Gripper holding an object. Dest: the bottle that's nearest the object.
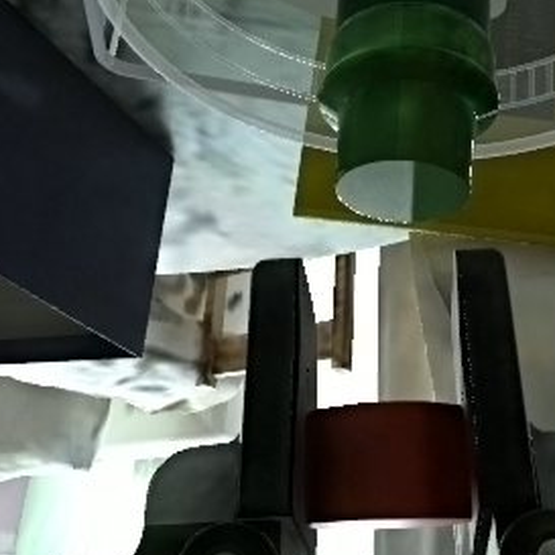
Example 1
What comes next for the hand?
Tilt the object's rear end 7° left and 5° closer to the camera, pivoting on its leading end. Shift the object 0.6 mm right and 1.9 mm closer to the camera. Then slide it straight on.
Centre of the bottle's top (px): (402, 193)
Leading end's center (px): (384, 415)
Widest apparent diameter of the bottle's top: 136 px
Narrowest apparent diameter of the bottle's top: 63 px
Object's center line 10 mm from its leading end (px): (388, 490)
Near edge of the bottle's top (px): (404, 159)
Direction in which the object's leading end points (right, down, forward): [-0.03, -0.95, 0.32]
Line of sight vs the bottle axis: 63°
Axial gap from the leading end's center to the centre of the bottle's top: 33.2 mm
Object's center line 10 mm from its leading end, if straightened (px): (379, 489)
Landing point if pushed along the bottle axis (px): (398, 199)
